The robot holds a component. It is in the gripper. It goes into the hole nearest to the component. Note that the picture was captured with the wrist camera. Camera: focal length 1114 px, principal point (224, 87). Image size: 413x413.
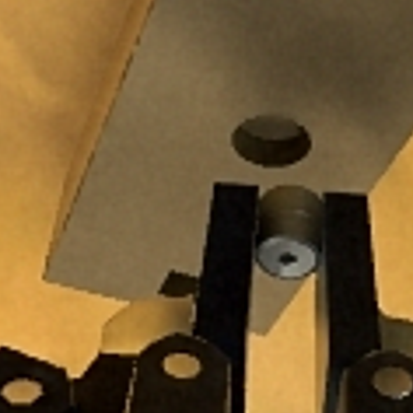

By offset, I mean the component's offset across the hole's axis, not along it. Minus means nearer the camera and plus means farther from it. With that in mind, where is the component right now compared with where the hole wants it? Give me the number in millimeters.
-6 mm
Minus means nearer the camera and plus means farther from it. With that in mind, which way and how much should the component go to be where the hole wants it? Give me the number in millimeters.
+6 mm
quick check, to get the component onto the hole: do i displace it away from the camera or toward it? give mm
away from the camera, 6 mm
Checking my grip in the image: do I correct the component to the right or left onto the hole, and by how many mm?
Left, 4 mm
